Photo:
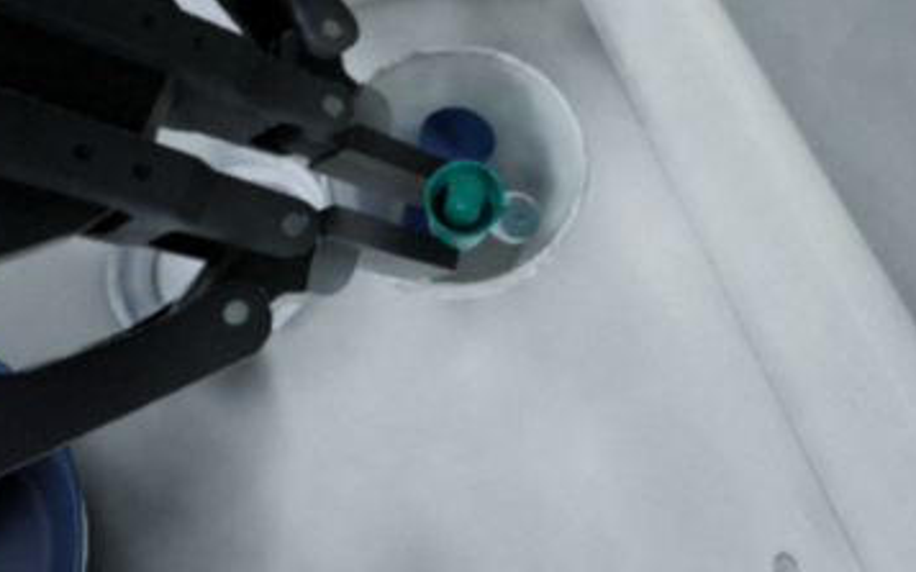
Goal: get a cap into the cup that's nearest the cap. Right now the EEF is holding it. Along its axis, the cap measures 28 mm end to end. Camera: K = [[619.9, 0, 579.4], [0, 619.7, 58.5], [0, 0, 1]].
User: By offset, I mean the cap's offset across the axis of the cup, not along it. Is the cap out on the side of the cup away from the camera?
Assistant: No
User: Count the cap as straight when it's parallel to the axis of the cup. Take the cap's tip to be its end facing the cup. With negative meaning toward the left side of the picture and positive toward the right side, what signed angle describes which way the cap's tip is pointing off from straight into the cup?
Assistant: -5°
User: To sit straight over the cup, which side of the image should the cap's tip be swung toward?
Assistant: Right
